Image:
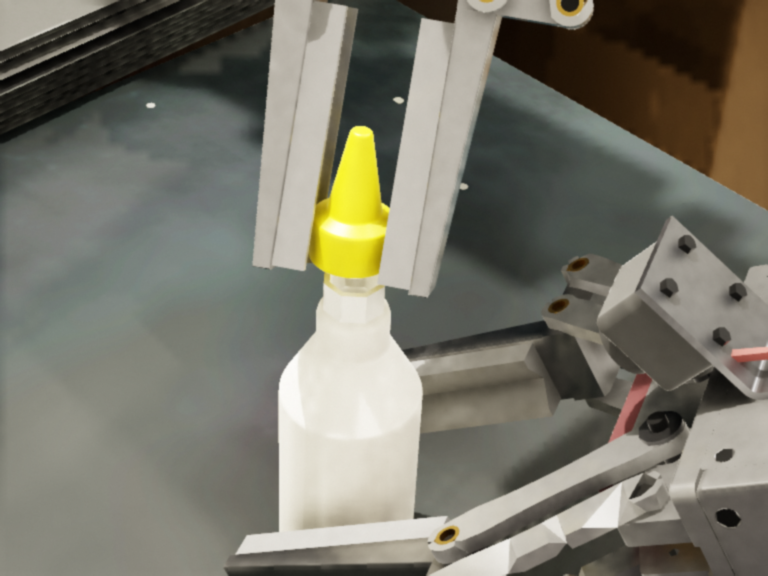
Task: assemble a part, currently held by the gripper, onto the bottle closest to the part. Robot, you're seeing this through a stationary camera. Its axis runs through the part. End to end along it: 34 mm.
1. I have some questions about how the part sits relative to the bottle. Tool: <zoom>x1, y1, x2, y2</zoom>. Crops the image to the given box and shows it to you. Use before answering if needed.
<zoom>260, 80, 500, 320</zoom>
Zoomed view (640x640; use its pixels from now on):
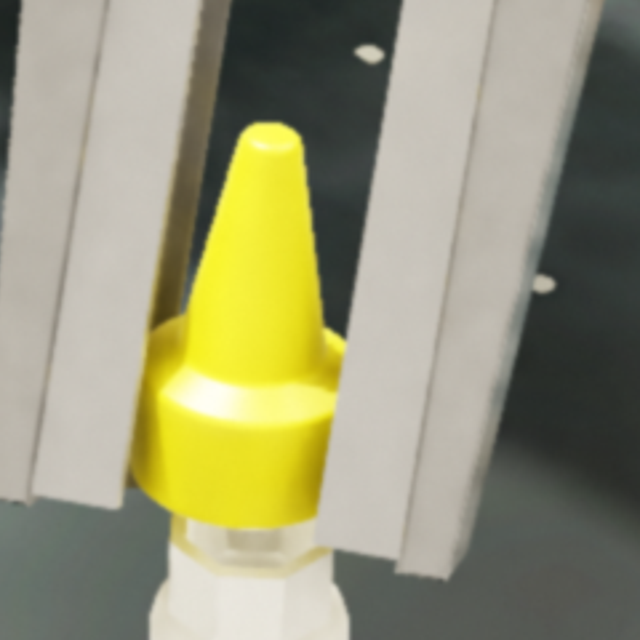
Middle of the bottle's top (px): (253, 524)
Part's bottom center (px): (240, 471)
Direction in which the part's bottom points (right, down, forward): [-0.09, 0.83, 0.55]
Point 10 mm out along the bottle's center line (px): (256, 436)
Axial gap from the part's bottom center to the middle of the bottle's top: 3.7 mm
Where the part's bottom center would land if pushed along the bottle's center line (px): (239, 503)
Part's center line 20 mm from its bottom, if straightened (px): (246, 290)
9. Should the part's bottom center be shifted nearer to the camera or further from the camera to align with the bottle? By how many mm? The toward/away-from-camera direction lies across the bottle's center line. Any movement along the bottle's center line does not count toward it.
2.8 mm nearer
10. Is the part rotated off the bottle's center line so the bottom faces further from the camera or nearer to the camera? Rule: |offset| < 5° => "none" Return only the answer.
Nearer
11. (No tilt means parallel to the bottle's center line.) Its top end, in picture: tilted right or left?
right
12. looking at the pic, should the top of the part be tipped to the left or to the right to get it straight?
left
